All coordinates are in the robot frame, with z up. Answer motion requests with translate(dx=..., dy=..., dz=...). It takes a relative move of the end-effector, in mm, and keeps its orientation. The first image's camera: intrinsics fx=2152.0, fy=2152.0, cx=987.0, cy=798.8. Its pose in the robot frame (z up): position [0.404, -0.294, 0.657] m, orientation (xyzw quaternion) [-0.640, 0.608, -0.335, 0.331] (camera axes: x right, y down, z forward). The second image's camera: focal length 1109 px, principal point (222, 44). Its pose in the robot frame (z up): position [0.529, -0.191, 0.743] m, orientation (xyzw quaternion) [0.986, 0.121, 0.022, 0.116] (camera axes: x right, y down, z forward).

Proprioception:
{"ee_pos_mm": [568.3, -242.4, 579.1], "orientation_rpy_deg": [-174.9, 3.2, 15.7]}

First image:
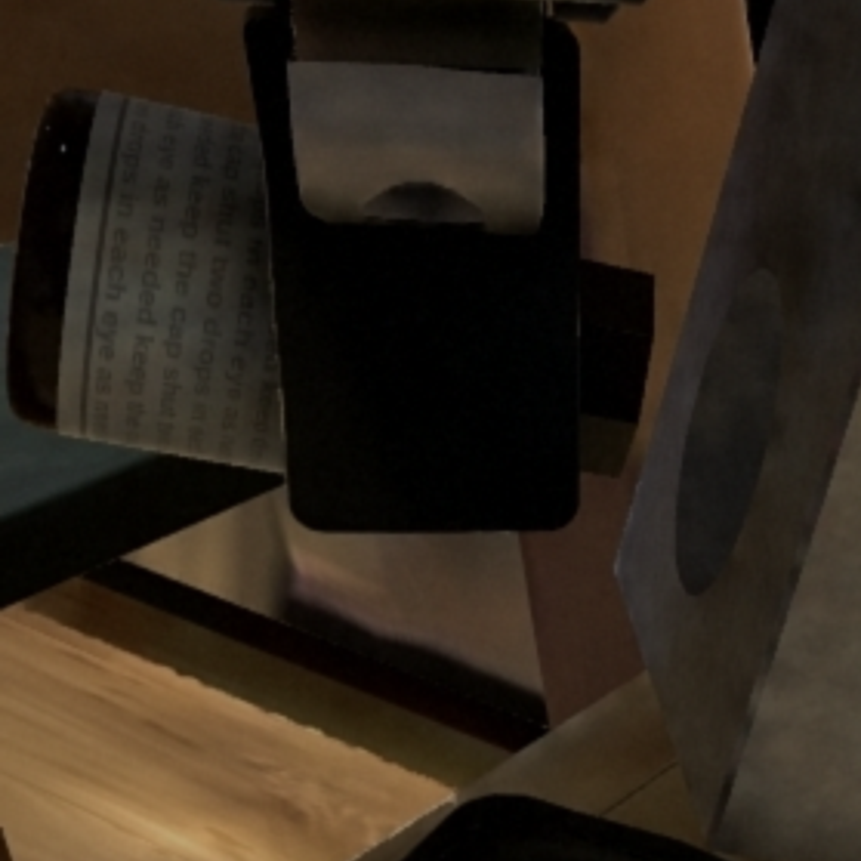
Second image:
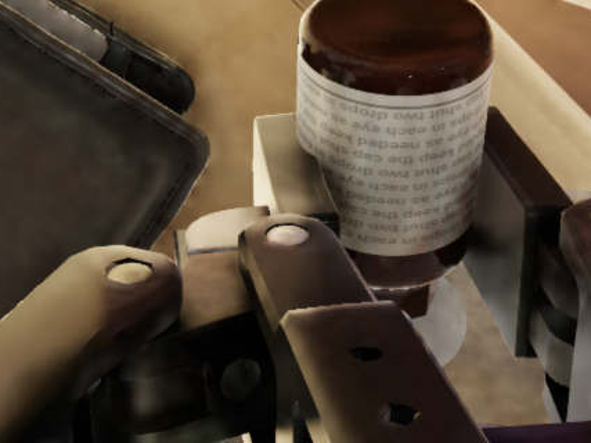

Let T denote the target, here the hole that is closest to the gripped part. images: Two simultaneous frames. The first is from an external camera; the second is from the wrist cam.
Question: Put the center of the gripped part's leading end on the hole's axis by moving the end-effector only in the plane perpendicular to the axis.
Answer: translate(dx=0.3, dy=1.2, dz=-3.1)

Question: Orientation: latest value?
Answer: [-174.9, 3.2, 15.7]
